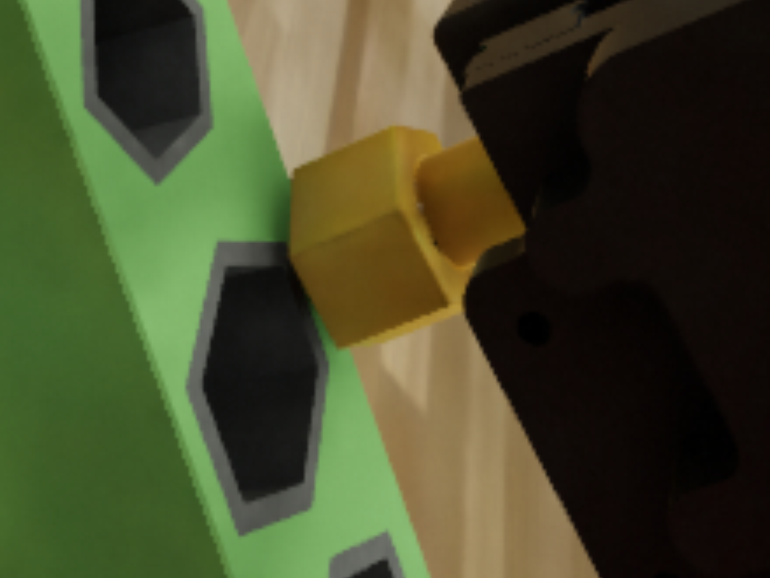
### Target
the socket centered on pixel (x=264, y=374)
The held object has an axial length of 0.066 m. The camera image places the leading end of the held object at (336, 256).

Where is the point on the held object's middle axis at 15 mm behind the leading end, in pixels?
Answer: (424, 220)

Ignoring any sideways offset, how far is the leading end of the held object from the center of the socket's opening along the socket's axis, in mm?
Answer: 4 mm

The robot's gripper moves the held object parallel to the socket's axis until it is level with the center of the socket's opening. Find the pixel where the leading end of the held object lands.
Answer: (311, 261)

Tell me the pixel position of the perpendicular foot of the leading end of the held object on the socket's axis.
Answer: (293, 369)

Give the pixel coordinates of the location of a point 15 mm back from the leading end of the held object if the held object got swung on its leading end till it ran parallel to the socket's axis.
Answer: (429, 237)

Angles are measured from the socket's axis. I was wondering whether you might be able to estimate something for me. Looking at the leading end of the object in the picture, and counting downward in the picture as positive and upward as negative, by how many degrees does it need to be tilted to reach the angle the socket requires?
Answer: -9°

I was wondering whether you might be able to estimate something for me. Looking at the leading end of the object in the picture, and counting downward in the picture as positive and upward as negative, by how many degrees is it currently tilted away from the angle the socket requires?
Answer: +9°

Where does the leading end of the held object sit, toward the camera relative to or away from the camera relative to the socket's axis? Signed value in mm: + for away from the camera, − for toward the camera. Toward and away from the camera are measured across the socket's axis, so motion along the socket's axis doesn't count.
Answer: 17
